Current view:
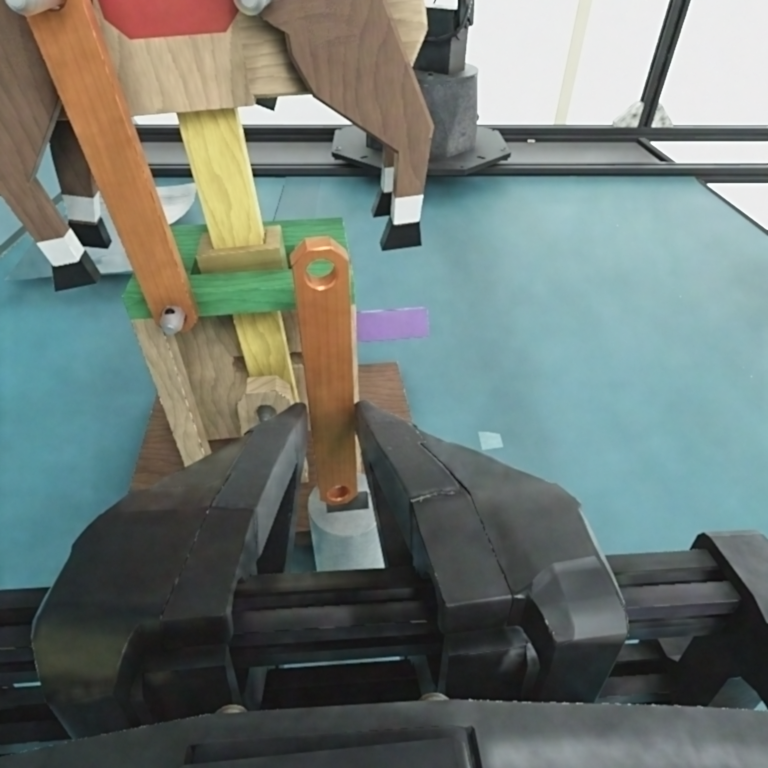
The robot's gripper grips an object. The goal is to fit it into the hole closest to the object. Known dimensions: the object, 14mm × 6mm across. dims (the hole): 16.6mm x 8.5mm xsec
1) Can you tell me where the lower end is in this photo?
(338, 497)
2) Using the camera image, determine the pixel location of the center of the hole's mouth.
(346, 501)
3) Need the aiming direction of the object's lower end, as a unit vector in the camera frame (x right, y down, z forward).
[-0.01, 0.74, 0.67]
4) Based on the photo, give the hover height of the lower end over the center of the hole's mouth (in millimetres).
3.2
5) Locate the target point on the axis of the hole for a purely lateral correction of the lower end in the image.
(346, 496)
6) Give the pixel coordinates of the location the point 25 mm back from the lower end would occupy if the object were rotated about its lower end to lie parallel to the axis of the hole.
(334, 453)
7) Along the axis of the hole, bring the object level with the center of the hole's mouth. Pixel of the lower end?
(338, 503)
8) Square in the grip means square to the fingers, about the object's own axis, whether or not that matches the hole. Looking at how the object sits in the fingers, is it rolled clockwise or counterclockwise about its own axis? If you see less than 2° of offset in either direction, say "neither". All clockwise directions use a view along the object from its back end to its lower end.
counterclockwise
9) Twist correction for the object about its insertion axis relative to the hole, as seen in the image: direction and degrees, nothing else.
clockwise 4°
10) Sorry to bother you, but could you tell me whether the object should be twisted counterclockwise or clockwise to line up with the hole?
Clockwise
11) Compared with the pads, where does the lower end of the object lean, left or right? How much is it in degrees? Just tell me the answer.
1° right
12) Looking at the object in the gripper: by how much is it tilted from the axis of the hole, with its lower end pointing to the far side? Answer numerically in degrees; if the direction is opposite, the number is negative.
1
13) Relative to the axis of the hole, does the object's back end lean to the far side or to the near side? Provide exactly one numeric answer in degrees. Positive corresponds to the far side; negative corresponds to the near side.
-1
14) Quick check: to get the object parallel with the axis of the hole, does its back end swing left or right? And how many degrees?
0°
